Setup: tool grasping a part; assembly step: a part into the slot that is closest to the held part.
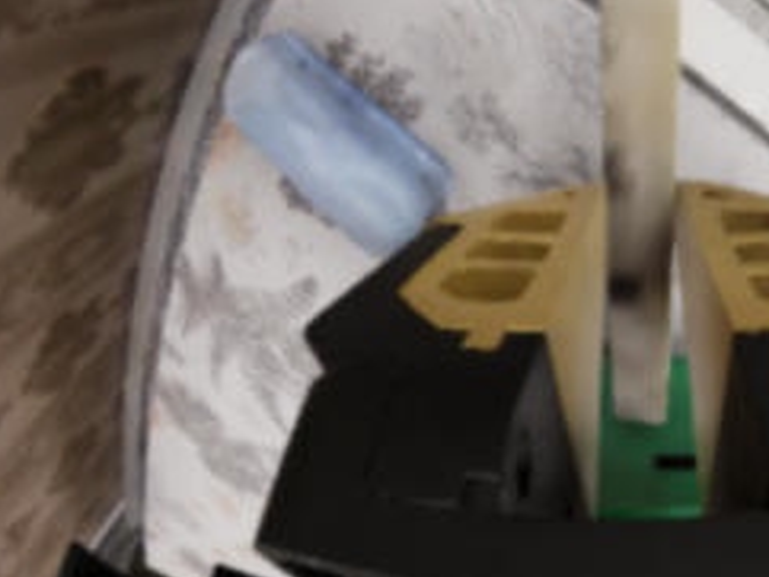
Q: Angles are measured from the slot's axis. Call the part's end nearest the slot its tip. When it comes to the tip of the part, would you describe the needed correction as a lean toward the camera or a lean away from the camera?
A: Toward
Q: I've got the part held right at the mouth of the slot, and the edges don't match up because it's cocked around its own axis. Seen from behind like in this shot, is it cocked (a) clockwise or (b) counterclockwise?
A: a
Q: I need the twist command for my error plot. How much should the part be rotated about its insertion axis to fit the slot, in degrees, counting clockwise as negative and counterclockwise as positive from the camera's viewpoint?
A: 9°
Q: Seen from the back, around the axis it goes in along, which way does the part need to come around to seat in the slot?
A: Counterclockwise
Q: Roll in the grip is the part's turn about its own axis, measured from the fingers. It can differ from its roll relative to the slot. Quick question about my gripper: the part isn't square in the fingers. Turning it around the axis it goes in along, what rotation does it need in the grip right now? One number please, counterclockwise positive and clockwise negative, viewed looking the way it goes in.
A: 10°
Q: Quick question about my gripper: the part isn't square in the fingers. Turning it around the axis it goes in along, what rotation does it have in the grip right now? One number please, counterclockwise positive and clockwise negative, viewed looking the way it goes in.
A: -10°
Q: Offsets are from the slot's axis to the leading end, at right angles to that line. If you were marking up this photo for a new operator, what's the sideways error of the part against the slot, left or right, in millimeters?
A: Left, 13 mm
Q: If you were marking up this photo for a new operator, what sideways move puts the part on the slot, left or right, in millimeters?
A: Right, 13 mm
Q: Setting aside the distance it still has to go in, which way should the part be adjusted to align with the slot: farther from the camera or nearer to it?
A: Nearer
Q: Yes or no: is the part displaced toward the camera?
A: No
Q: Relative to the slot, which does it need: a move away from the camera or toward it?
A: toward
